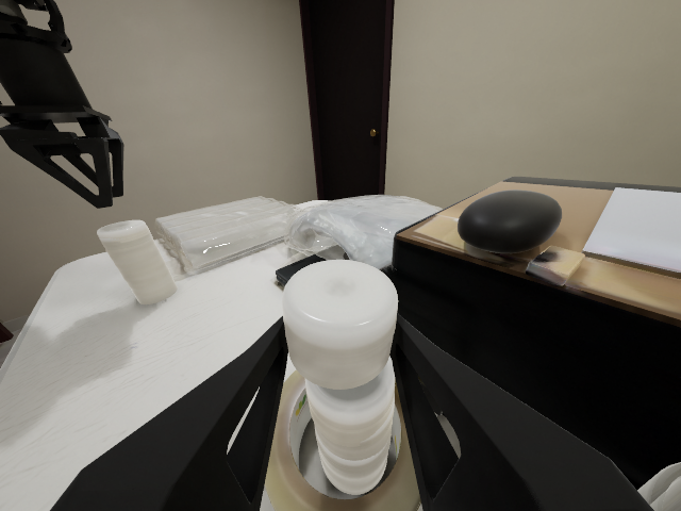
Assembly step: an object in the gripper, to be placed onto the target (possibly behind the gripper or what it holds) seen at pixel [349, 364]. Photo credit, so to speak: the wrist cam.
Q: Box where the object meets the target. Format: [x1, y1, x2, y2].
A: [230, 240, 440, 450]
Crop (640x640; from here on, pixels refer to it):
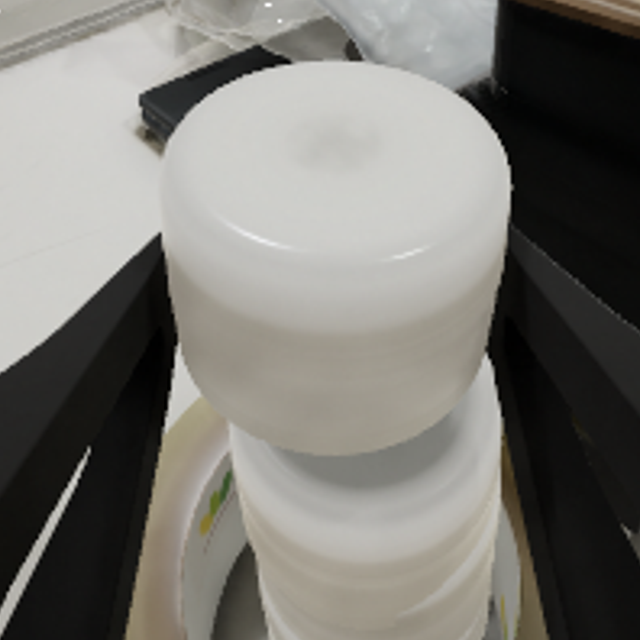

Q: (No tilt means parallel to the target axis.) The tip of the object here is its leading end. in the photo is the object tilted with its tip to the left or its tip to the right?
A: left

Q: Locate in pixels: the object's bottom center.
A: (333, 298)

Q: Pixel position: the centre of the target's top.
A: (362, 377)

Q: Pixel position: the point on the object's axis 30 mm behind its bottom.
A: (335, 163)

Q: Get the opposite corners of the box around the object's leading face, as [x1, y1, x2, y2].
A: [178, 193, 488, 455]

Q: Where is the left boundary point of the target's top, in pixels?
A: (232, 385)

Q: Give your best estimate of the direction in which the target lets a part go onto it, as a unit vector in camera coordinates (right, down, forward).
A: [0.04, 0.88, 0.47]

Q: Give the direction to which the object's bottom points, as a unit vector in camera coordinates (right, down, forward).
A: [-0.01, 0.87, 0.49]

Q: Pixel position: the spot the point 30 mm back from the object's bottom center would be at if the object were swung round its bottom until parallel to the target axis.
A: (324, 161)

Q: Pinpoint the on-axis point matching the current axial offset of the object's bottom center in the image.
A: (359, 296)

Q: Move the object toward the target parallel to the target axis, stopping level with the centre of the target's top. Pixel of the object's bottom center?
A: (338, 379)
